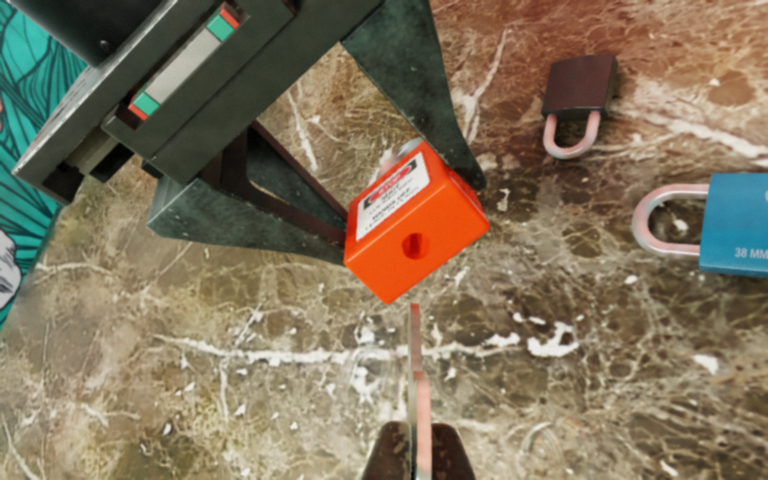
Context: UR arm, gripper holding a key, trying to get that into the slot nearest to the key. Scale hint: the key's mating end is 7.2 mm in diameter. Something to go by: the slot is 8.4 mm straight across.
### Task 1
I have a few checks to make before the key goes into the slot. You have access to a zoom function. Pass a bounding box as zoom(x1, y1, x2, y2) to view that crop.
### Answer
zoom(330, 210, 530, 410)
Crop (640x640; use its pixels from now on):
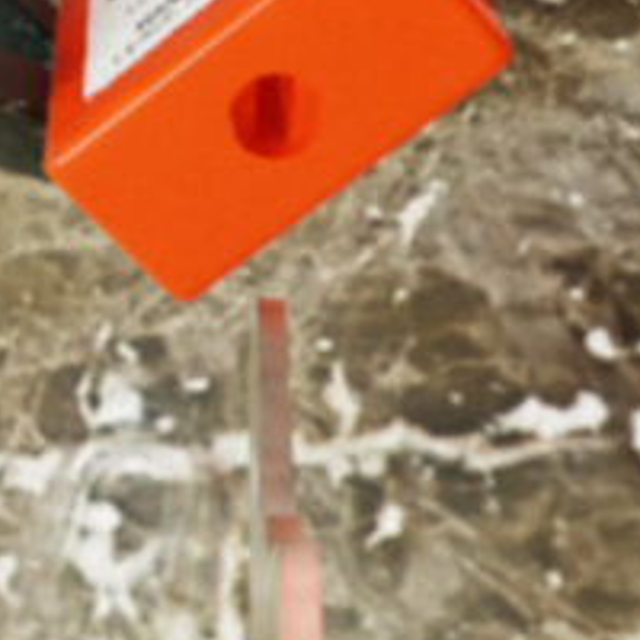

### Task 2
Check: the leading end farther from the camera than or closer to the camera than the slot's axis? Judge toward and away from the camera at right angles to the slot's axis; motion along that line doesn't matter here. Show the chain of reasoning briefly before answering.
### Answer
Leading end at (266, 319), slot at (276, 116)
Gap along the axis ≈ 28.6 mm
Pushed straight in, it lands at (243, 142)
Its miss has a component of 20.8 px farther from the camera
Scale that way ≈ 10.1 px/mm
Offset = 20.8 / 10.1 = 2.1 mm
So: farther

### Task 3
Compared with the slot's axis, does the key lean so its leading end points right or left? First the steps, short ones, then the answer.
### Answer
Leading end at (266, 319)
30 mm back along its center line: (274, 600)
If it were straight, that would be at (303, 598)
The difference has a component of 29.3 px left
At about 17.07 px/mm, that's 29.3 / 17.07 = 1.7 mm
Its back end leans asin(1.7 / 30) = 3° that way, so its leading end points right
So: right

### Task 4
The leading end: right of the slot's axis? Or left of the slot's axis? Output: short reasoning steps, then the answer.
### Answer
Leading end at (266, 319), slot at (276, 116)
Gap along the axis ≈ 28.6 mm
Pushed straight in, it lands at (243, 142)
Its miss has a component of 36.6 px left
Scale that way ≈ 11.35 px/mm
Offset = 36.6 / 11.35 = 3.2 mm
So: left
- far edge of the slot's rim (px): (282, 158)
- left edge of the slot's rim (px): (228, 123)
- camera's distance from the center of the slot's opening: 15.5 cm
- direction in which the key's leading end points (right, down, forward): [0.03, -0.44, 0.90]
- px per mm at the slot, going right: 11.4
